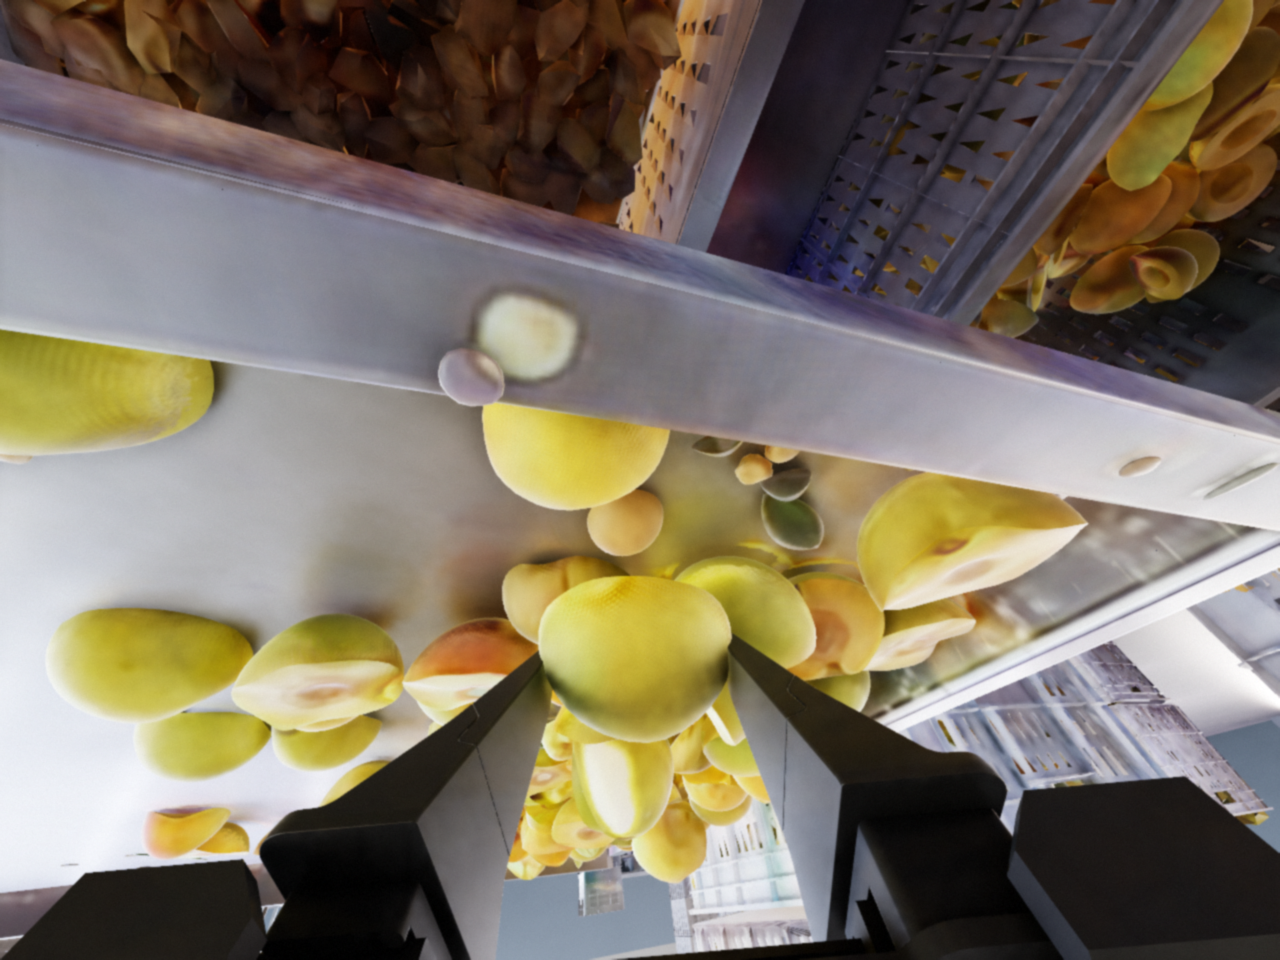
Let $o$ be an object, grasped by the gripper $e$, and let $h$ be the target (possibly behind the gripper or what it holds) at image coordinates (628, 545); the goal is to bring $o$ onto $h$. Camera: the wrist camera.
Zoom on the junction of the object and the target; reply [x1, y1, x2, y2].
[430, 440, 770, 780]
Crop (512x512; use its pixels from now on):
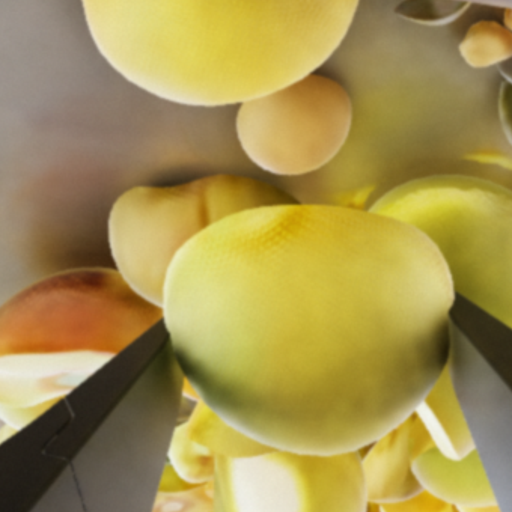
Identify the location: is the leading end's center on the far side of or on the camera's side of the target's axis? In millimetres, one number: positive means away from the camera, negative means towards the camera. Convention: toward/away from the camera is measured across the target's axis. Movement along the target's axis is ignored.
6.8
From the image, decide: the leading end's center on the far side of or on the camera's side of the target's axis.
far side
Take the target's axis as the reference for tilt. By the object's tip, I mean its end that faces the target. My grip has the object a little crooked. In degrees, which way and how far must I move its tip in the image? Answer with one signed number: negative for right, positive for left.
3°
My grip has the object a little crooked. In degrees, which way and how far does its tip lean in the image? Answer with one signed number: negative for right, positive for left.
-3°
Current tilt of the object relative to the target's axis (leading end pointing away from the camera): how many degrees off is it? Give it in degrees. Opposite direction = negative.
16
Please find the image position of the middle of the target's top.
(299, 159)
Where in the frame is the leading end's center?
(307, 296)
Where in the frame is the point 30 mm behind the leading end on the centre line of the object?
(313, 426)
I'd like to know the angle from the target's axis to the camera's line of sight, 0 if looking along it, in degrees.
55 degrees
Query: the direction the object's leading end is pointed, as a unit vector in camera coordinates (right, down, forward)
[-0.05, -0.50, 0.86]
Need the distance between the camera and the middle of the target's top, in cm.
16.9 cm
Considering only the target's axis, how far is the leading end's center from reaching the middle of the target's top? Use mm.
32.8 mm
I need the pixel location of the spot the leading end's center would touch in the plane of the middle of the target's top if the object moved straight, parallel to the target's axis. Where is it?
(293, 175)
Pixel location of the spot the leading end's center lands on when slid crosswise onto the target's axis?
(314, 282)
